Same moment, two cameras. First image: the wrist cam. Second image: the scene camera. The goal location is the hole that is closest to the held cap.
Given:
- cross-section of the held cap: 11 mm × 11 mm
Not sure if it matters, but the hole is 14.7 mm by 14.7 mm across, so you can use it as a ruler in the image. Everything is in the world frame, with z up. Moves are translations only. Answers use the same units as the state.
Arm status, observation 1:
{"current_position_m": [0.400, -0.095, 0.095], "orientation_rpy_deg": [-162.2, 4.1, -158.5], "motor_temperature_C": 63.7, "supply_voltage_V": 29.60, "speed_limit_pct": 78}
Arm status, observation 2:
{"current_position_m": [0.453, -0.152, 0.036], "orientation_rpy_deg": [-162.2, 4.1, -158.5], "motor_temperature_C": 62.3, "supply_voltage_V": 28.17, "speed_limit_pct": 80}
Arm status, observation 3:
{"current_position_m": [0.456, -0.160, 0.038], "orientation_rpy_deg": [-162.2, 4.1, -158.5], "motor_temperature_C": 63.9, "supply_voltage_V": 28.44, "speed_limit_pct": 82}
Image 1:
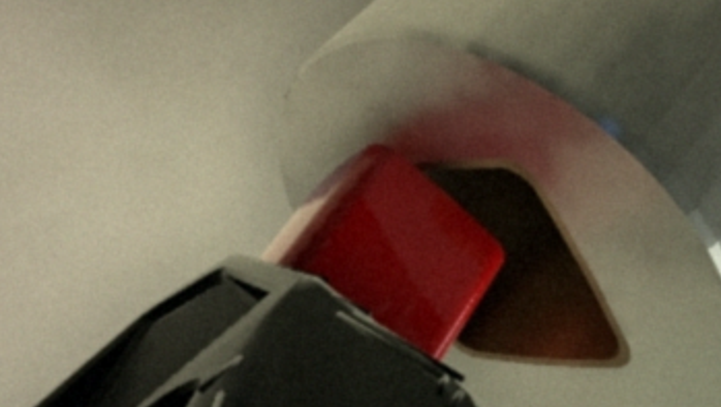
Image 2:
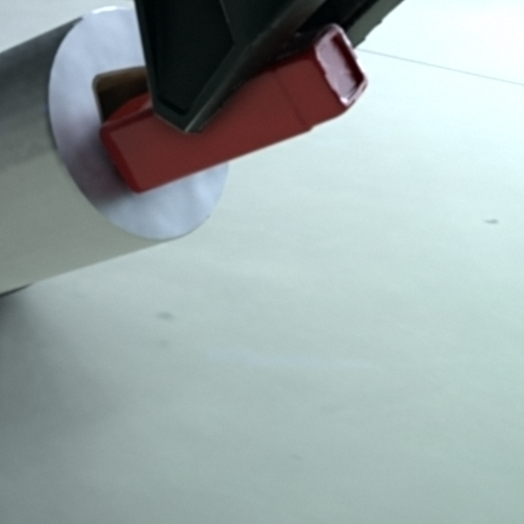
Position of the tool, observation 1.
[0.400, -0.095, 0.095]
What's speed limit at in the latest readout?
82%
